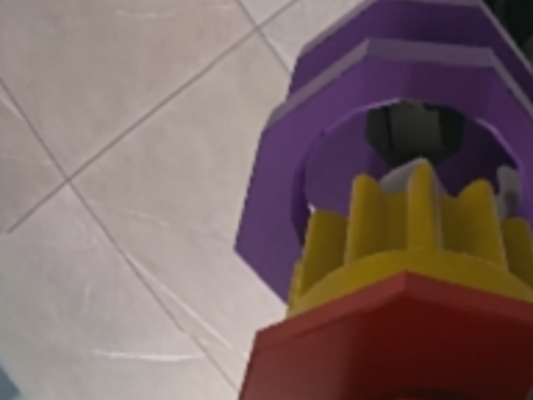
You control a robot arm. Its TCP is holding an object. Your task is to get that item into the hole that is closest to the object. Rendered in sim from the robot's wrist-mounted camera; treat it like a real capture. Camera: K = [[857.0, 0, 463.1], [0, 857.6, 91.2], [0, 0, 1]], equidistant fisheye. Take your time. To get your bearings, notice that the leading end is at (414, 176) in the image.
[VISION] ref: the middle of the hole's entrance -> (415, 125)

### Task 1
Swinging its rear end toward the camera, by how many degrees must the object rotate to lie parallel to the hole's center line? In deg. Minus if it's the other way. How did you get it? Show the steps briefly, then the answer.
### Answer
If it were straight, the object would be seen about 26° from end-on
It's seen about 27° from end-on
Its rear end leans 27 - 26 = 1° away from the camera, so its leading end points toward the camera
Answer: 1
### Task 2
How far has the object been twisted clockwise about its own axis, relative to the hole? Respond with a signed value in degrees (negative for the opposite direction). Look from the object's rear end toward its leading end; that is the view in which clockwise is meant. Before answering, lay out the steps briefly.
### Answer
Across its leading end, its midline runs from (396, 184) to (432, 168)
Matched to the hole, that would run from (394, 178) to (434, 174)
So it's rolled about 21° counterclockwise
Answer: -21
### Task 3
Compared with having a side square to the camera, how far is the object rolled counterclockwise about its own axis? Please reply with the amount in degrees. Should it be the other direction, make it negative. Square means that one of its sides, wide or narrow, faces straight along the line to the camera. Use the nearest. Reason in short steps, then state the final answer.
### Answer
Across its leading end, its midline runs from (396, 184) to (432, 168)
Square to the camera, that would run from (394, 177) to (434, 176)
So it's rolled about 26° counterclockwise
Answer: 26
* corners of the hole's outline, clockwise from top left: (387, 104), (437, 99), (442, 146), (392, 150)
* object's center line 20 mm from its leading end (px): (416, 257)
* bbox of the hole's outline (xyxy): [387, 99, 442, 150]
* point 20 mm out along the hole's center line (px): (411, 182)
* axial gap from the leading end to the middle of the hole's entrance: 17.3 mm
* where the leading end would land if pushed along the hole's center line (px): (417, 127)
